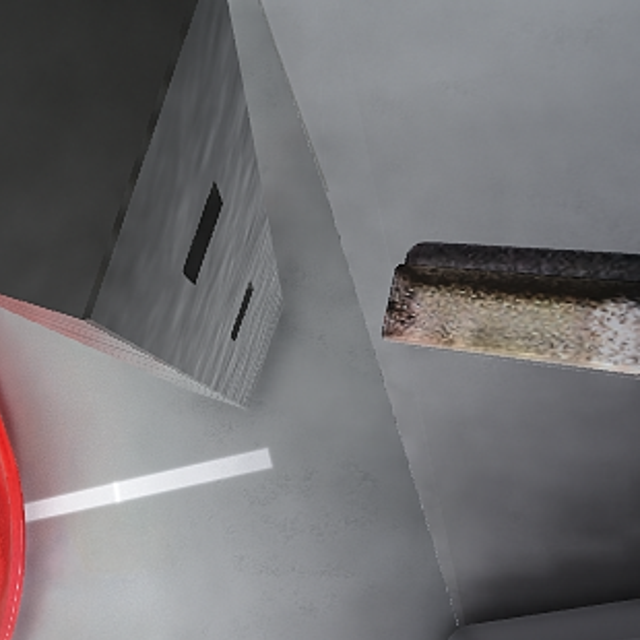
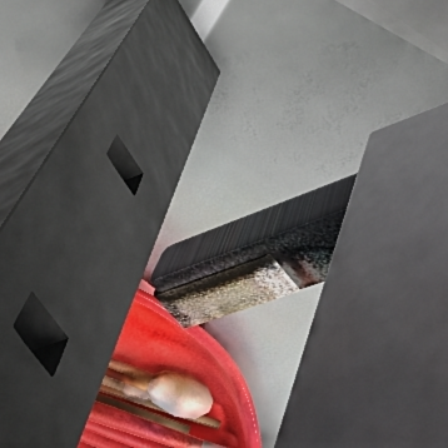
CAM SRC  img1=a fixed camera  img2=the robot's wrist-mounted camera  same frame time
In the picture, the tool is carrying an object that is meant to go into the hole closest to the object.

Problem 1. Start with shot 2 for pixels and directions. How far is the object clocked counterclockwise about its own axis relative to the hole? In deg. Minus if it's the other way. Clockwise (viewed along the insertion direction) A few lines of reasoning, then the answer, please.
Across its leading end, its midline runs from [149, 269] to [190, 313]
Matched to the hole, that would run from [149, 268] to [189, 314]
So it's rolled about 2° counterclockwise
Answer: 2
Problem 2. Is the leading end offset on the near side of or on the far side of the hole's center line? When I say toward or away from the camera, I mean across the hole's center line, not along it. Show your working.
Shot 2: leading end at [170, 291], hole at [42, 333]
Shot 1: leading end at [391, 296], hole at [203, 236]
Let g be the gap along the axis, d the offset away from shot 2's camera, and s the offset downward in shot 2
s ≈ 0.5 mm
In shot 2 it looks 23.8 mm out along the axis: 0.79 g + 0.61 d = 23.8
In shot 1 it looks 1.9 mm across the axis (down is positive): 0.79 d + 0.61 s = 1.9
Solving: g = 28.6 mm, d = 2.0 mm
Answer: Far side
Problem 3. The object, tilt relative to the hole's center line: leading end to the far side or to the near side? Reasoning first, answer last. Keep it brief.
If it were straight, the object would be seen about 60° from end-on
It's seen about 49° from end-on
Its back end leans 60 - 49 = 11° to the near side, so its leading end points to the far side
Answer: Far side
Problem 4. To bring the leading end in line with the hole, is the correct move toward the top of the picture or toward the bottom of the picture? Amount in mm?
0.5 mm up
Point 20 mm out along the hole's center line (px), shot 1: [334, 267]
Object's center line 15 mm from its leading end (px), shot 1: [516, 308]
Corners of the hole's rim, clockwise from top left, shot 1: [214, 178], [223, 203], [193, 287], [182, 271]
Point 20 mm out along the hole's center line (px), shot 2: [126, 304]
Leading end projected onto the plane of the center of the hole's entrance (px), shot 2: [49, 333]
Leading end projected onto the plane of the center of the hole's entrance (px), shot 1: [201, 248]
